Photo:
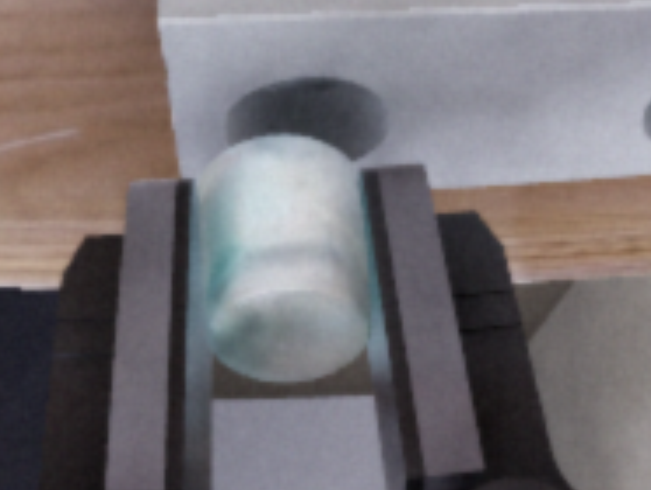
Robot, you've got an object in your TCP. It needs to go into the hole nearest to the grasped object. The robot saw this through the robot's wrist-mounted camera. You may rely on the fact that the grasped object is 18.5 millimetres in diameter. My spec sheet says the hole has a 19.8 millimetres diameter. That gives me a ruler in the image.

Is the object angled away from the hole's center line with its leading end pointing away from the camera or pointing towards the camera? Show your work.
If it were straight, the object would be seen about 60° from end-on
It's seen about 46° from end-on
Its back end leans 60 - 46 = 14° towards the camera, so its leading end points away from the camera
Final answer: away
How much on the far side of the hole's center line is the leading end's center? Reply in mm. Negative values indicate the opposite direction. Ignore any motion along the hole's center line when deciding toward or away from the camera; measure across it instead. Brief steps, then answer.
Leading end at x=279, y=195, hole at x=307, y=127
Gap along the axis ≈ 9.5 mm
Pushed straight in, it lands at x=275, y=125
Its miss has a component of 4.6 px towards the camera
Scale that way ≈ 4.76 px/mm
Offset = 4.6 / 4.76 = 1.0 mm
Final answer: -1.0
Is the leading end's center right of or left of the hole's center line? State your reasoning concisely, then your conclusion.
Leading end at x=279, y=195, hole at x=307, y=127
Gap along the axis ≈ 9.5 mm
Pushed straight in, it lands at x=275, y=125
Its miss has a component of 31.7 px left
Scale that way ≈ 8.57 px/mm
Offset = 31.7 / 8.57 = 3.7 mm
Final answer: left
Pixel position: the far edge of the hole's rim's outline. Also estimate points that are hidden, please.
x=309, y=171
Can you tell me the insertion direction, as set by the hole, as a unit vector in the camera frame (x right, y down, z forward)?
[-0.07, -0.79, 0.61]
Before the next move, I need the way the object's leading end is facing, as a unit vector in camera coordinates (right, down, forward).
[-0.08, -0.61, 0.79]
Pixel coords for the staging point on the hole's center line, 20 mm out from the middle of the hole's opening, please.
x=320, y=282
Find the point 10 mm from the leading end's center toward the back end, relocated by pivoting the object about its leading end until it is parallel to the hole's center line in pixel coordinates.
x=284, y=276
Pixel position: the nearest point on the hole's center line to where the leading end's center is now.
x=313, y=197
